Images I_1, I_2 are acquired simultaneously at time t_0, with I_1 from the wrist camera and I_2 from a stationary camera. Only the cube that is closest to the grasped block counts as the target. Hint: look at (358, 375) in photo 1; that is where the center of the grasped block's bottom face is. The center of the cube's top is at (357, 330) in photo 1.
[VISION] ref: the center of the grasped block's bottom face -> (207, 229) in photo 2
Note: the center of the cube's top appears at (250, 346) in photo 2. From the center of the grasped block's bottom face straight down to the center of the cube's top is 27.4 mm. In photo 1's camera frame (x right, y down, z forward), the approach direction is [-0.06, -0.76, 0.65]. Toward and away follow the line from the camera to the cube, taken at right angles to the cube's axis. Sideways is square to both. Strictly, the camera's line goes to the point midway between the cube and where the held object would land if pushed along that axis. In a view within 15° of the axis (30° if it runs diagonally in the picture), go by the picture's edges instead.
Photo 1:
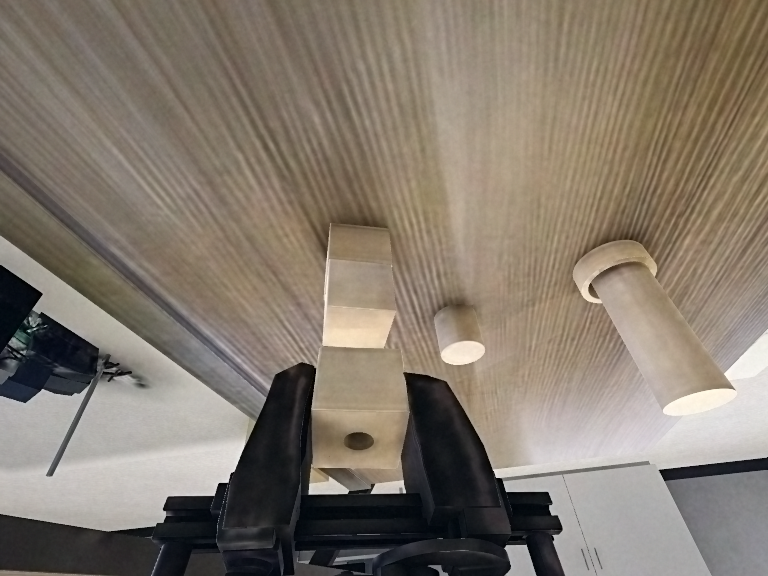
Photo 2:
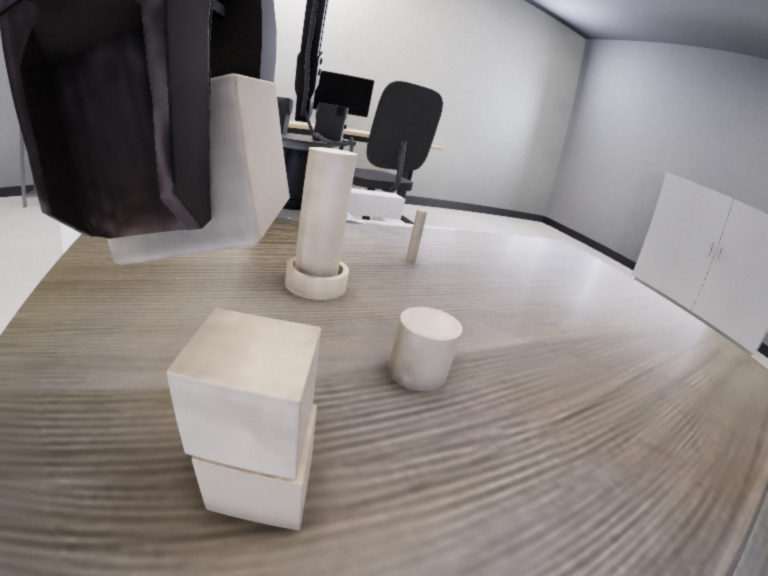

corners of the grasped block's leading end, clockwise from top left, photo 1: (319, 343), (401, 347), (391, 403), (318, 401)
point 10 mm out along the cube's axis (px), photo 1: (357, 349)
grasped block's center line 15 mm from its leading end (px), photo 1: (358, 408)
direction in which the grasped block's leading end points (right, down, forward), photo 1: [-0.05, -0.56, 0.83]
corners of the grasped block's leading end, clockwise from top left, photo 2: (112, 268), (175, 219), (291, 200), (260, 246)
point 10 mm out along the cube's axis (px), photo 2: (250, 309)
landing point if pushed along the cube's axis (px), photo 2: (210, 341)
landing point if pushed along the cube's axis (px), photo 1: (357, 316)
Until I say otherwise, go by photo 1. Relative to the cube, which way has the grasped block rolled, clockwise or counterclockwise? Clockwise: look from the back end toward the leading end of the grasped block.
counterclockwise
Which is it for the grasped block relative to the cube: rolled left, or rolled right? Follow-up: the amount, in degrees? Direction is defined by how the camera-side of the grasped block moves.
4° left
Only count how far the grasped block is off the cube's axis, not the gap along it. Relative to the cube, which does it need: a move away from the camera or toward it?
away
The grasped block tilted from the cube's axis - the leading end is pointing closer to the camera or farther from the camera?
farther
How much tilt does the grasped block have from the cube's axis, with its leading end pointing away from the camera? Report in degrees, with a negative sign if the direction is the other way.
15
